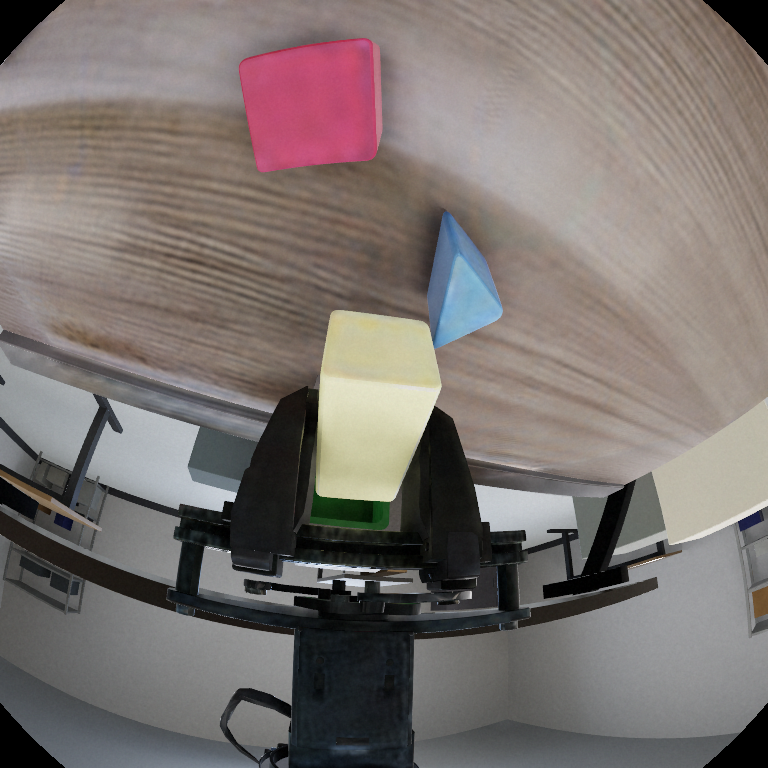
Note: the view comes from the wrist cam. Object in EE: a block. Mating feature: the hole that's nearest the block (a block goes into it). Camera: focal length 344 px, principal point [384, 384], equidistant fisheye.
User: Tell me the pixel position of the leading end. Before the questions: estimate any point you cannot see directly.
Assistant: [356, 466]
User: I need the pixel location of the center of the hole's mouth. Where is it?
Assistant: [346, 483]
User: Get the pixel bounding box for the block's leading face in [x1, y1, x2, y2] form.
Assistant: [314, 432, 395, 503]
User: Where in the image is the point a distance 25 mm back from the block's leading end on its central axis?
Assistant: [364, 427]
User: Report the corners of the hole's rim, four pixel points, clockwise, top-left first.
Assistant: [313, 444], [384, 452], [382, 523], [303, 515]
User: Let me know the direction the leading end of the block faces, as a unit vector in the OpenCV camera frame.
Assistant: [-0.17, 0.71, 0.69]
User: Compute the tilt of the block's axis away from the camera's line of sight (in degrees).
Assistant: 32
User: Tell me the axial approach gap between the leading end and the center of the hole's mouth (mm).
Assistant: 21.6
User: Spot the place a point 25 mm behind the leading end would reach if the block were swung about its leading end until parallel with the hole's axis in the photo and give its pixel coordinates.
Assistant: [365, 437]
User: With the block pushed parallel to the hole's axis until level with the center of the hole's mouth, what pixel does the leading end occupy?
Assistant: [350, 484]
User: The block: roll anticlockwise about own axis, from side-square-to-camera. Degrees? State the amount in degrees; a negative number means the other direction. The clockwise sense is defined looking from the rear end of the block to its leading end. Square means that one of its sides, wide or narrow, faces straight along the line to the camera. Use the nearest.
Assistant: 9
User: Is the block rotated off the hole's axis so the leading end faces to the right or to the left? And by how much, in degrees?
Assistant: 2° right
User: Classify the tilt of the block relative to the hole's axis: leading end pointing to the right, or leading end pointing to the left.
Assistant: Right
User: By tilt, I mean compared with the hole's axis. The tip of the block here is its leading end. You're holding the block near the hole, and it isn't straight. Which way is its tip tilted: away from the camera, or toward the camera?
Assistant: toward
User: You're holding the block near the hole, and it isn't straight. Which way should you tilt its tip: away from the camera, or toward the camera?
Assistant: away
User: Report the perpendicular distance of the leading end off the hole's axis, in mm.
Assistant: 2.2
